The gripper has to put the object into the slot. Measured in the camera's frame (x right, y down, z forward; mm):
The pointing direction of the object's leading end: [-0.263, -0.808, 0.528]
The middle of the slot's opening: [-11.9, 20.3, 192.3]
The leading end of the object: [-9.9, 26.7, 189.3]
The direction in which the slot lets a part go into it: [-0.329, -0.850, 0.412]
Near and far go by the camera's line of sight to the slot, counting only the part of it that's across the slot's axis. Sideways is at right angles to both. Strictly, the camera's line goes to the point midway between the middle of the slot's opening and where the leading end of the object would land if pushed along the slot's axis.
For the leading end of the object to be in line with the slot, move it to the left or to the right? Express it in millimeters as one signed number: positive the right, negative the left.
0
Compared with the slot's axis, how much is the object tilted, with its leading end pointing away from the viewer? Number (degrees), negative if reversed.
7.2
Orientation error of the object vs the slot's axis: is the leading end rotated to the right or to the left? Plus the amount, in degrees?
right, 3.4°
